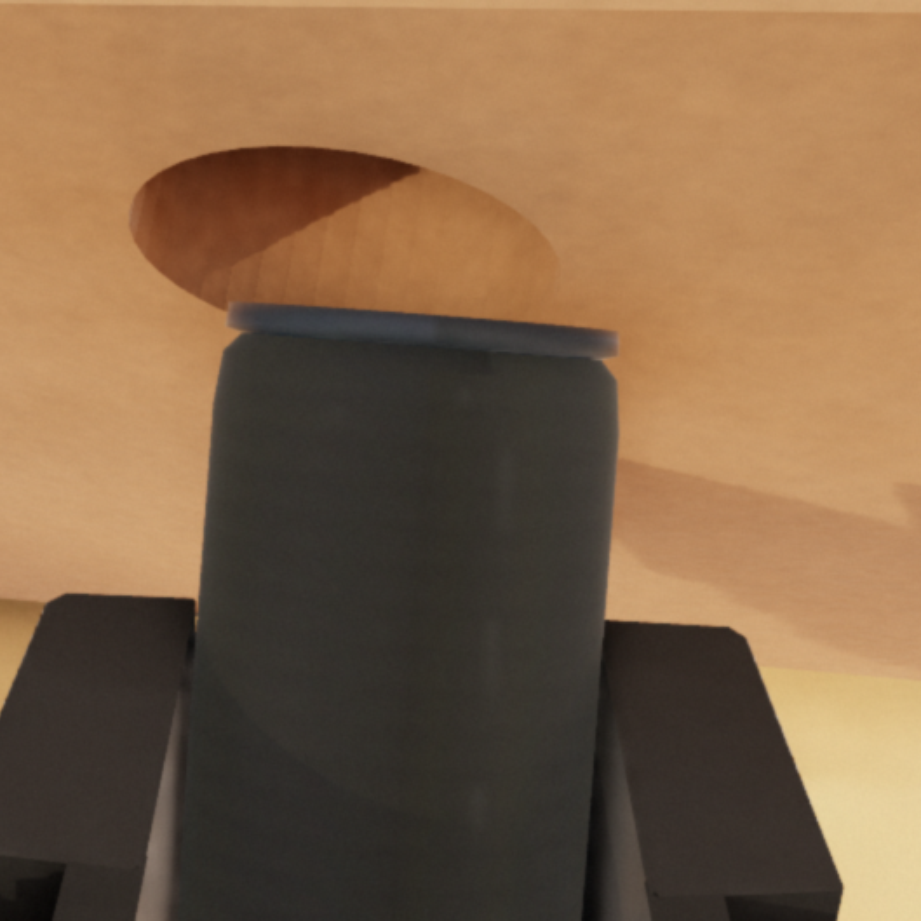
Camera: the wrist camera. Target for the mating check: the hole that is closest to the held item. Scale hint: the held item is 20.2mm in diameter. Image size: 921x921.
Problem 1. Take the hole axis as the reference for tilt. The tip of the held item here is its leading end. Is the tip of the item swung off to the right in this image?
No.

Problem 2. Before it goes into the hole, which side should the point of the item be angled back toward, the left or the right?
It should be angled back toward the right.

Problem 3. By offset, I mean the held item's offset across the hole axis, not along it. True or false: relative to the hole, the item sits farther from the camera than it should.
False

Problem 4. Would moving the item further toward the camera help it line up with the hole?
No

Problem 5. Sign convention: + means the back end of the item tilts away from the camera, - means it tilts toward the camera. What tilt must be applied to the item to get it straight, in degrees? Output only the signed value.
-23

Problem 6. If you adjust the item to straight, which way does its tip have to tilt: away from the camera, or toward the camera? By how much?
Away from the camera, 23 degrees
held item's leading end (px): (423, 316)
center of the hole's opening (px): (344, 258)
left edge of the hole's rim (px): (128, 224)
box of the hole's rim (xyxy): [128, 147, 562, 347]
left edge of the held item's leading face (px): (227, 301)
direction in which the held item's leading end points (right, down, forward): [0.08, -1.00, -0.01]
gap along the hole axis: 5 mm
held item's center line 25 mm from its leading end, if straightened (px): (351, 827)
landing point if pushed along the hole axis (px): (436, 226)
